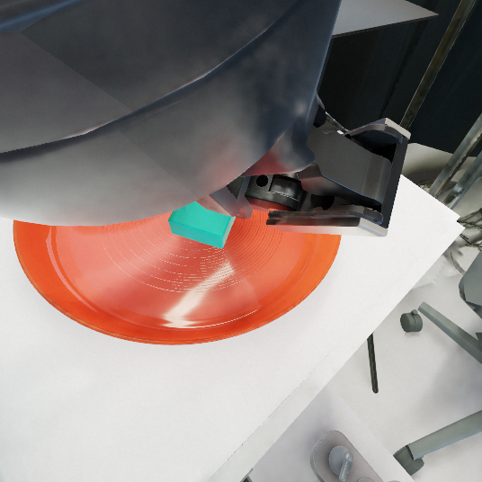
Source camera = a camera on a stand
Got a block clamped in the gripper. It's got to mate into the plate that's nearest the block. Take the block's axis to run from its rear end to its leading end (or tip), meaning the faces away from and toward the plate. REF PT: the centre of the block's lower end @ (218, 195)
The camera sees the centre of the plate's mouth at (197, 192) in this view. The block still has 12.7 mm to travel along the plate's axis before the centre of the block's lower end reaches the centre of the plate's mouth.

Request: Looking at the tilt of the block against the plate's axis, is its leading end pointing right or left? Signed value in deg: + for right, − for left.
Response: +4
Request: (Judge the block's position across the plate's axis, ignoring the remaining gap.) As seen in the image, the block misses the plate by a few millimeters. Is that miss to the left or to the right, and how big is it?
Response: To the right, 12.1 mm
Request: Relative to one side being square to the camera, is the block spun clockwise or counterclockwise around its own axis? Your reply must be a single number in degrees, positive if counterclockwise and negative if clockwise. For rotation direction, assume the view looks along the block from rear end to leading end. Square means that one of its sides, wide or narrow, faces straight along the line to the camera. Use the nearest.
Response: -23
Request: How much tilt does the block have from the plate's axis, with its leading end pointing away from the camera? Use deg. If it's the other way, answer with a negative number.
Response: +12
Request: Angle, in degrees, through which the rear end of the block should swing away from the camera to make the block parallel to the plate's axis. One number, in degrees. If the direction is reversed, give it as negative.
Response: +12
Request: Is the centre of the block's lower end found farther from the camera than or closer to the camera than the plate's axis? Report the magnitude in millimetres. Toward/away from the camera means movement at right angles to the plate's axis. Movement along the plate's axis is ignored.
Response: 13.4 mm closer
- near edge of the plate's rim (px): (183, 340)
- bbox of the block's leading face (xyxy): [171, 149, 257, 249]
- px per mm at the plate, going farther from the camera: 1.2
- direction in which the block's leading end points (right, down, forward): [-0.15, 0.53, 0.83]
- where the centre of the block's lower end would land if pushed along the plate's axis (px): (216, 210)
